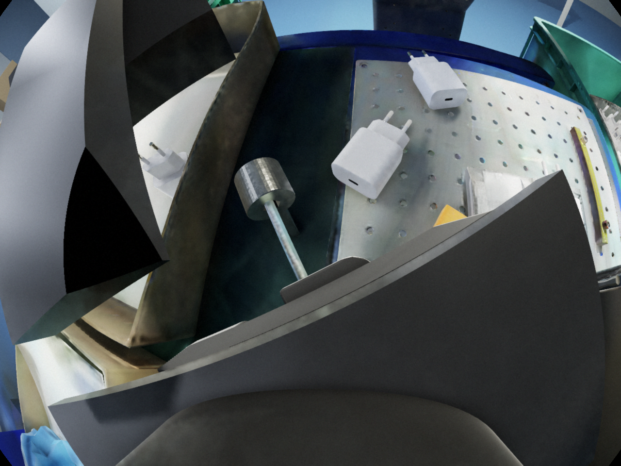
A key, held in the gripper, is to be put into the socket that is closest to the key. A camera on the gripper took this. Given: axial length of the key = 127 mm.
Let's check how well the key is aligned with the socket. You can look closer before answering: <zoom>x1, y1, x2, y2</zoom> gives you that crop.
<zoom>230, 150, 330, 250</zoom>
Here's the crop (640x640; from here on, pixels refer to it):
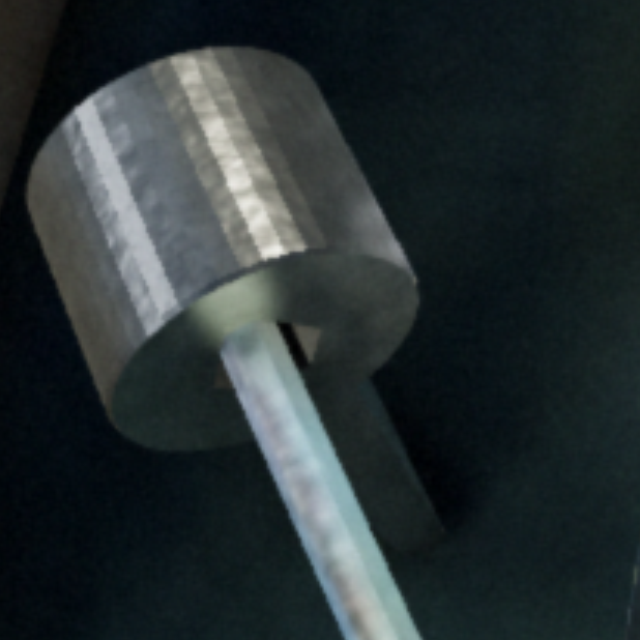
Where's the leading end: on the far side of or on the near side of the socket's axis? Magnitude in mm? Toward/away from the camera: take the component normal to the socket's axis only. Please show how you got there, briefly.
Leading end at (247, 338), socket at (267, 358)
Gap along the axis ≈ 1.3 mm
Pushed straight in, it lands at (242, 326)
Its miss has a component of 39.1 px to the near side
Scale that way ≈ 5.31 px/mm
Offset = 39.1 / 5.31 = 7.4 mm
Answer: near side, 7.4 mm
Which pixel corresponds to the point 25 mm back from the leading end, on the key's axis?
(359, 587)
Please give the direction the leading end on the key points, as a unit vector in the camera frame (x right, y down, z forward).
[-0.42, -0.86, 0.30]
